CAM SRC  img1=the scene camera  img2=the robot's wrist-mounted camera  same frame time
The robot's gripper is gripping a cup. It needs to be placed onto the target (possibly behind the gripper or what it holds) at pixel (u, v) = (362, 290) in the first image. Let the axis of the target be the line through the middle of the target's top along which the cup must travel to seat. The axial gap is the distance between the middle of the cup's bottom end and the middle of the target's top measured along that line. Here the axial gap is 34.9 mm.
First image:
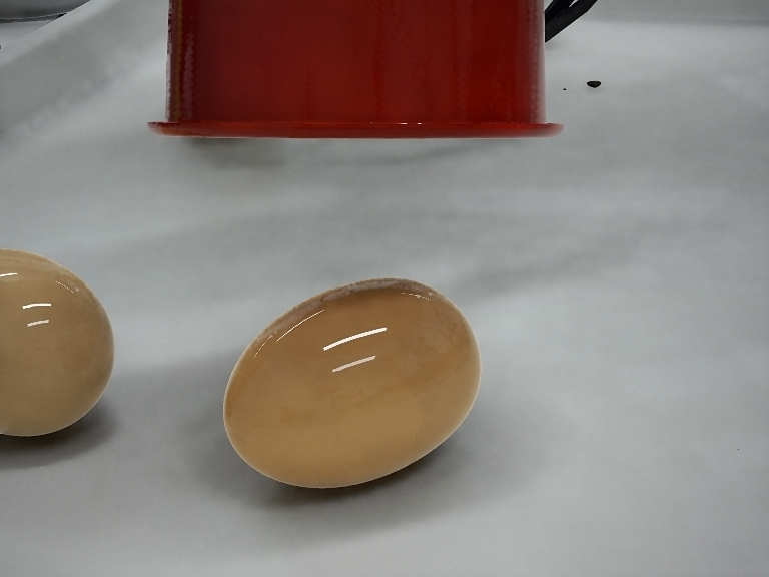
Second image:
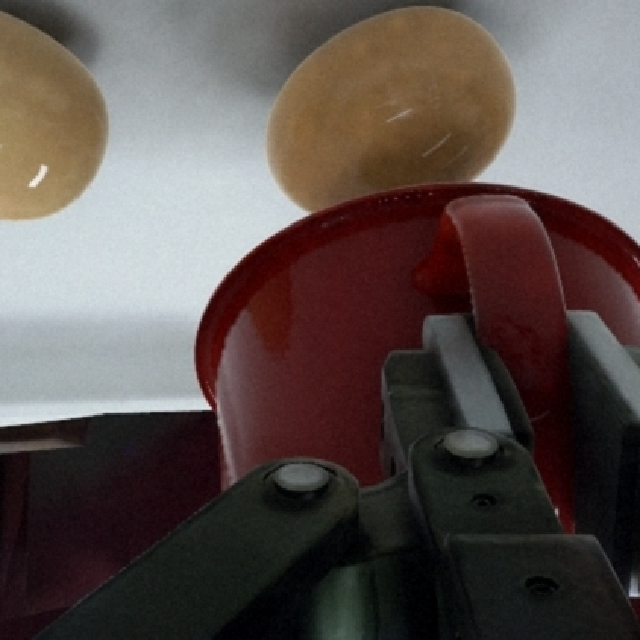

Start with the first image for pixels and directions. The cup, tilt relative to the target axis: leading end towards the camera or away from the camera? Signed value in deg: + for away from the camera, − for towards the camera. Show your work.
If it were straight, the cup would be seen about 73° from end-on
It's seen about 89° from end-on
Its rear end leans 89 - 73 = 16° away from the camera, so its leading end points towards the camera
Final answer: -16
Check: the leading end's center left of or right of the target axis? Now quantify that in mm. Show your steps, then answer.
Leading end at (354, 138), target at (362, 290)
Gap along the axis ≈ 34.9 mm
Pushed straight on, it lands at (361, 284)
Its miss has a component of 0.9 px left
Scale that way ≈ 4.36 px/mm
Offset = 0.9 / 4.36 = 0.2 mm
Final answer: left, 0.2 mm
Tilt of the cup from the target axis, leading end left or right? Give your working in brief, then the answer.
Leading end at (354, 138)
20 mm back along its center line: (355, 48)
If it were straight, that would be at (350, 51)
The difference has a component of 5.0 px right
At about 4.53 px/mm, that's 5.0 / 4.53 = 1.1 mm
Its rear end leans asin(1.1 / 20) = 3° that way, so its leading end points left
Final answer: left
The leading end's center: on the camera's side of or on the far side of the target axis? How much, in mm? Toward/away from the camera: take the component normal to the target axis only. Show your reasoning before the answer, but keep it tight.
The first image: leading end at (354, 138), target at (362, 290)
The second image: leading end at (423, 341), target at (406, 199)
Let g be the gap along the axis, d the offset away from the first image's camera, and s the offset to the right in the first image
s ≈ -0.2 mm
In the first image it looks 34.0 mm out along the axis: 0.93 g + 0.37 d = 34.0
In the second image it looks 28.5 mm out along the axis: 0.87 g - 0.48 d - 0.04 s = 28.5
Solving: g = 35.0 mm, d = 4.0 mm
Final answer: far side, 4.0 mm
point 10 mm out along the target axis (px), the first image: (360, 249)
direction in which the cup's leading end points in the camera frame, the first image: [-0.01, 0.99, 0.10]
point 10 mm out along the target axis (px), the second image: (412, 239)
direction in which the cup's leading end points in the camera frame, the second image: [0.00, -0.70, 0.71]
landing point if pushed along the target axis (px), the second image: (403, 190)
